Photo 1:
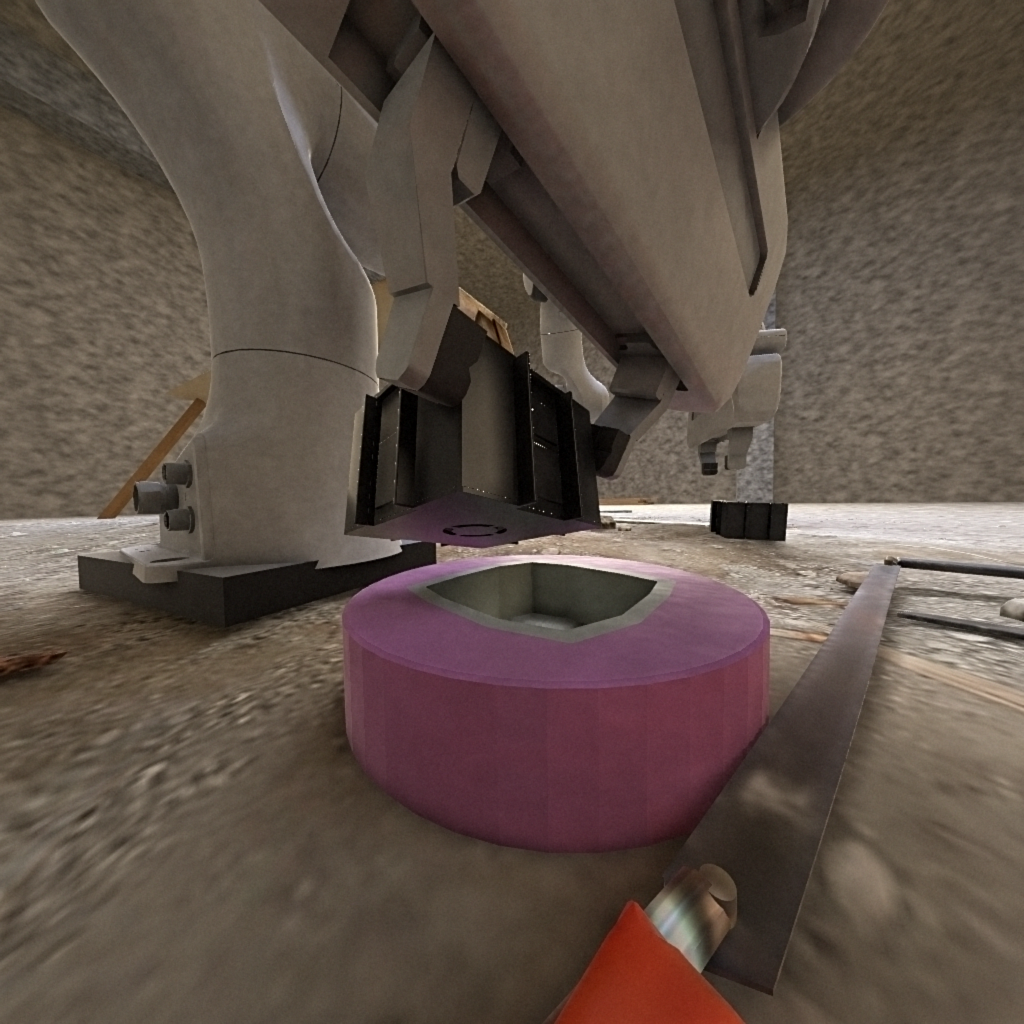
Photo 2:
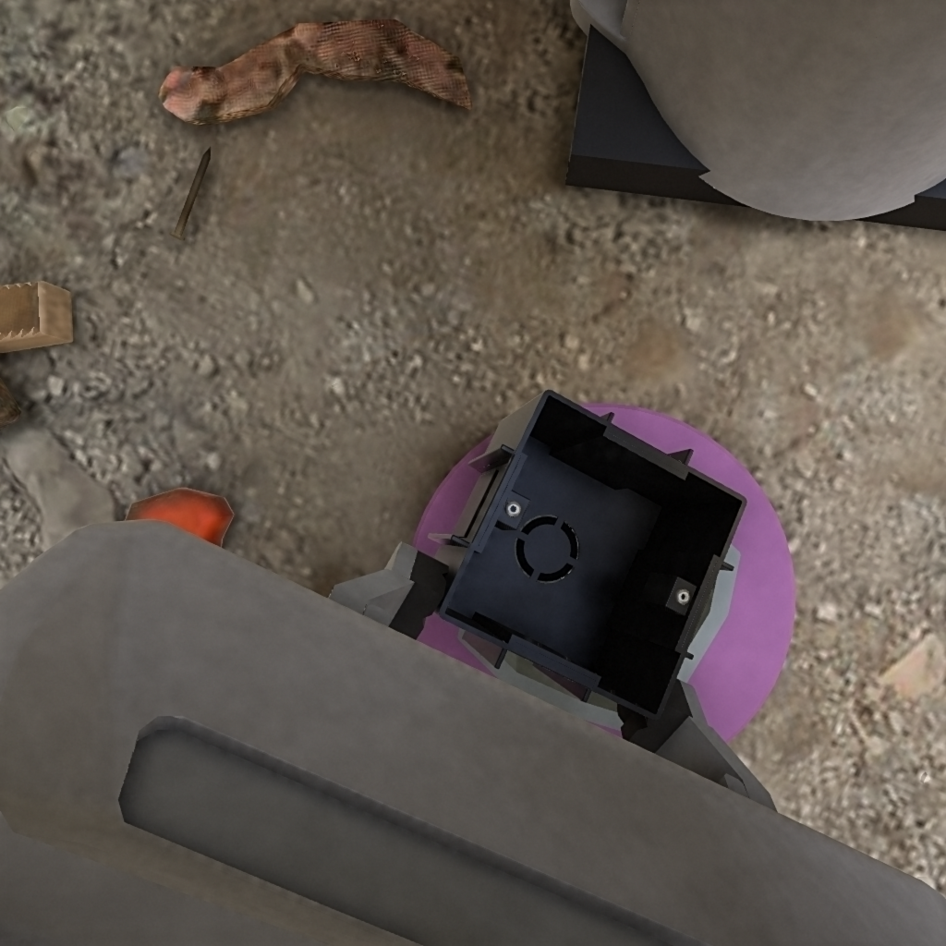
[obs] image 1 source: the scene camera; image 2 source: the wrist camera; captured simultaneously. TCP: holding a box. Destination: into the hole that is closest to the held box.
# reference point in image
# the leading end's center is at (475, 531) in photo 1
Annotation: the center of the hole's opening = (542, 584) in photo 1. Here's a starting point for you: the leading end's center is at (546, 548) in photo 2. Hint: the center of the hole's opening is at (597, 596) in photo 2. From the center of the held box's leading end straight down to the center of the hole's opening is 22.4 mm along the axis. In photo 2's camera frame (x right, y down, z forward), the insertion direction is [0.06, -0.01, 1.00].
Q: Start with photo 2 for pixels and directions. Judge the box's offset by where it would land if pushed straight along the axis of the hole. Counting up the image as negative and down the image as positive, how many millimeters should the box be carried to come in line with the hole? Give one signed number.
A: +20.0 mm

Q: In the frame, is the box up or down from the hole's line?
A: It's up from the line in the frame.

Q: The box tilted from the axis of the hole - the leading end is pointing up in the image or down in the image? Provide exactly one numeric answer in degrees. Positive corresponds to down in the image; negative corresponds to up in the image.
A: 5.5

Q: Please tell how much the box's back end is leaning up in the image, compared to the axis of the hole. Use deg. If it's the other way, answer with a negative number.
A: 5.5

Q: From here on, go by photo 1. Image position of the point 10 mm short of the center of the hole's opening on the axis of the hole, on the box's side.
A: (542, 558)

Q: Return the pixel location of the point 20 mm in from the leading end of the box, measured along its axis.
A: (474, 476)

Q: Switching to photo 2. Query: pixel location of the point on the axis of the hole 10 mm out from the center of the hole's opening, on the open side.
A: (601, 602)

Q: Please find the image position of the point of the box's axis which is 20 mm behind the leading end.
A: (567, 550)

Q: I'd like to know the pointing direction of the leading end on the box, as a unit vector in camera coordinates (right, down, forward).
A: [-0.20, 0.09, 0.98]

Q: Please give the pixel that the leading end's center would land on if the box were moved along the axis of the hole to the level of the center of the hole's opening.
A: (542, 540)

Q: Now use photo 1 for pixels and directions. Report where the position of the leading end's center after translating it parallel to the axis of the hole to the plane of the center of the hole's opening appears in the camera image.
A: (476, 594)
